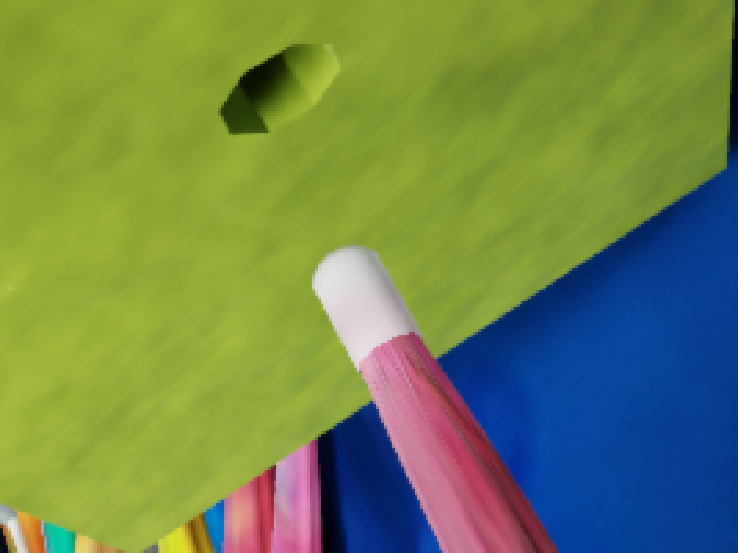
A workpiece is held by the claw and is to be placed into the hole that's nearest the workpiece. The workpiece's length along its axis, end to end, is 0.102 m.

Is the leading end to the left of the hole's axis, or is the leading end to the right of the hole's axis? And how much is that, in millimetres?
left, 3.0 mm

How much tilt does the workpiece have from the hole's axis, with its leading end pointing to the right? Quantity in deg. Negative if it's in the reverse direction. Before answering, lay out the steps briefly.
Leading end at (338, 258)
20 mm back along its center line: (472, 503)
If it were straight, that would be at (490, 496)
The difference has a component of 19.2 px to the left
At about 15.38 px/mm, that's 19.2 / 15.38 = 1.2 mm
Its back end leans asin(1.2 / 20) = 3° that way, so its leading end points to the right
Final answer: +3

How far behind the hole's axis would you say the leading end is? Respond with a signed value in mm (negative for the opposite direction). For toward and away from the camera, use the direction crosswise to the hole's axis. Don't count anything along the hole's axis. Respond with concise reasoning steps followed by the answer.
Leading end at (338, 258), hole at (280, 90)
Gap along the axis ≈ 10.2 mm
Pushed straight in, it lands at (270, 151)
Its miss has a component of 46.0 px away from the viewer
Scale that way ≈ 6.58 px/mm
Offset = 46.0 / 6.58 = 7.0 mm
Final answer: +7.0
